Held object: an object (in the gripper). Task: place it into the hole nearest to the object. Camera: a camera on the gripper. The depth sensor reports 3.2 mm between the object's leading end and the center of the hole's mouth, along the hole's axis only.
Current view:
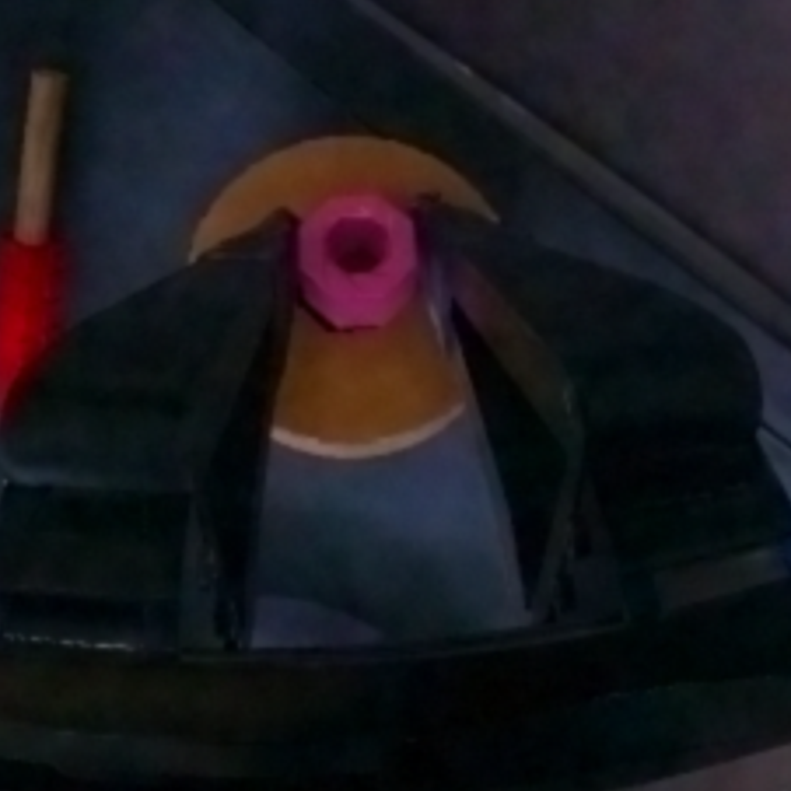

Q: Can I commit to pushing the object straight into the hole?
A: Not yet. Tilt the object's back end 5° to the near side, pivoting on its leading end. Shift the object 1.8 mm left and 1.0 mm to the far side. Then push it straight in.

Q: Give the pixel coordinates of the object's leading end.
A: (358, 277)

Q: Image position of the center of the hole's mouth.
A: (348, 278)

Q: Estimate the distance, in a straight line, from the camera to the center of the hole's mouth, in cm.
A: 15.6 cm

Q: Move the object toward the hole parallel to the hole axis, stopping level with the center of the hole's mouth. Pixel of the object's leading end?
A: (358, 283)

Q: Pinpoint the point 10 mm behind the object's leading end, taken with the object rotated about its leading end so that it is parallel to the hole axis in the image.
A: (358, 257)
